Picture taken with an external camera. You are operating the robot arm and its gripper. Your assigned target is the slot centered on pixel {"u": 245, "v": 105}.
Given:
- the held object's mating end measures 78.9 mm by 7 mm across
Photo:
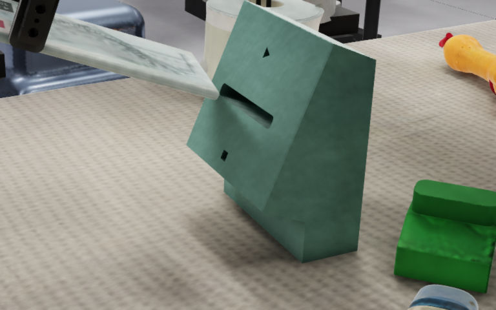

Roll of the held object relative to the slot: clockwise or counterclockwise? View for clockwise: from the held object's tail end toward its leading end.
Clockwise
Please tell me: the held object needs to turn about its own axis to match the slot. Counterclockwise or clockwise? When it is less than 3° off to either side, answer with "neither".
Counterclockwise
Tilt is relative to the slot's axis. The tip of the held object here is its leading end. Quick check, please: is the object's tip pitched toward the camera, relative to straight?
Yes
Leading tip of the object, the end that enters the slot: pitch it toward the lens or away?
Away
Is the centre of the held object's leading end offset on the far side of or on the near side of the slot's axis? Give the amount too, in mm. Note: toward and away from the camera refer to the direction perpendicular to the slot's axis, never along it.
23.3 mm to the far side
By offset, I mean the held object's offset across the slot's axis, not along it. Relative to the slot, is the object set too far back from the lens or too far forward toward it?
Too far back from the lens, 23.3 mm.
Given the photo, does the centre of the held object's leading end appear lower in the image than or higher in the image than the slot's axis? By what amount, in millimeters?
11.8 mm higher
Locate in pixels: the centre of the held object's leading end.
x=204, y=75
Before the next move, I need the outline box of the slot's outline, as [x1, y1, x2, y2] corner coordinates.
[218, 82, 274, 130]
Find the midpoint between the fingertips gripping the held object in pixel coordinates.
x=16, y=28
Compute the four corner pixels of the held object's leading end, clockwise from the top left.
x=192, y=52, x=221, y=93, x=217, y=101, x=189, y=59
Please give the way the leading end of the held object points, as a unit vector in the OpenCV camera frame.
[0.87, 0.21, 0.45]
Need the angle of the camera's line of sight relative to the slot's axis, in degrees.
58
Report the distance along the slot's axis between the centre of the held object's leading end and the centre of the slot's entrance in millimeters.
27.0 mm
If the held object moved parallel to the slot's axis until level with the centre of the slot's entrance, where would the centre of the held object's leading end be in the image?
x=234, y=85
